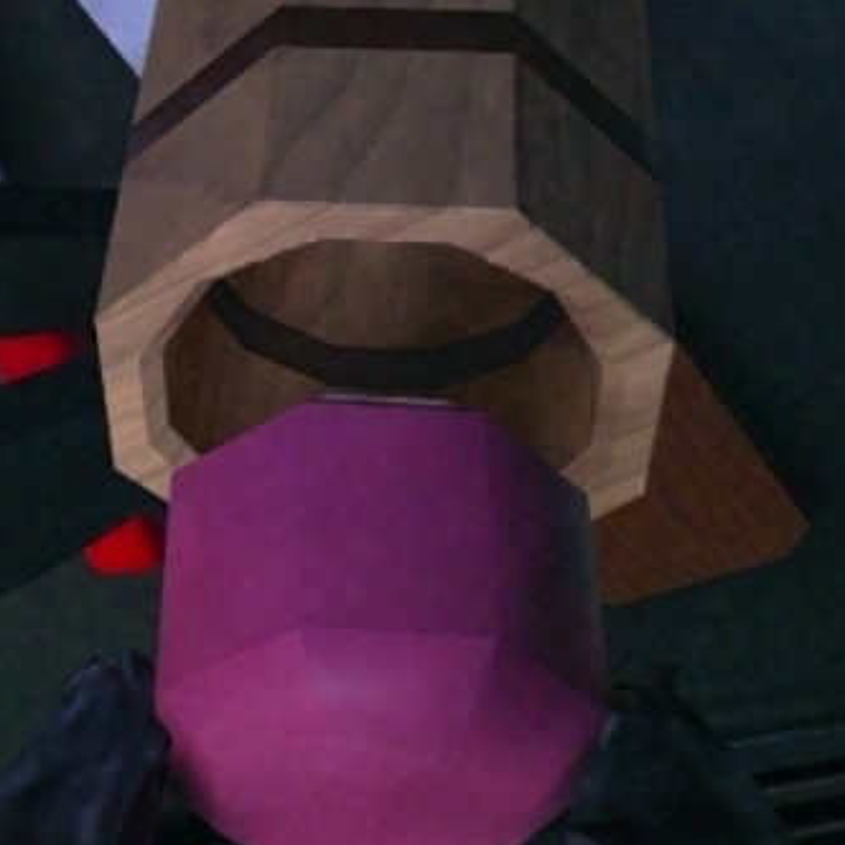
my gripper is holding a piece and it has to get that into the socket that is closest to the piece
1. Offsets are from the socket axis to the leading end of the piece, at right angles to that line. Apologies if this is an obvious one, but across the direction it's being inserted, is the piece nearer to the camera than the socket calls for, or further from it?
nearer
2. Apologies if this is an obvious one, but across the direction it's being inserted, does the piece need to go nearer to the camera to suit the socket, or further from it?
further
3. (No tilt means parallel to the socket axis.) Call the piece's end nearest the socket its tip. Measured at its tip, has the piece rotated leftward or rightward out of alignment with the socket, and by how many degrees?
Leftward, 3.4°
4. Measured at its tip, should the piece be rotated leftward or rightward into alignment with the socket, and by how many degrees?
Rightward, 3.4°
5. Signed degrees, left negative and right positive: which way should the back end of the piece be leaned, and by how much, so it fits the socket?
-3.4°
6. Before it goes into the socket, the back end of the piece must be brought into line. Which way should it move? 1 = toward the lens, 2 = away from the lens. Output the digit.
1
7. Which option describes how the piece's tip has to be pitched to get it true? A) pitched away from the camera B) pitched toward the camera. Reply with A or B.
A
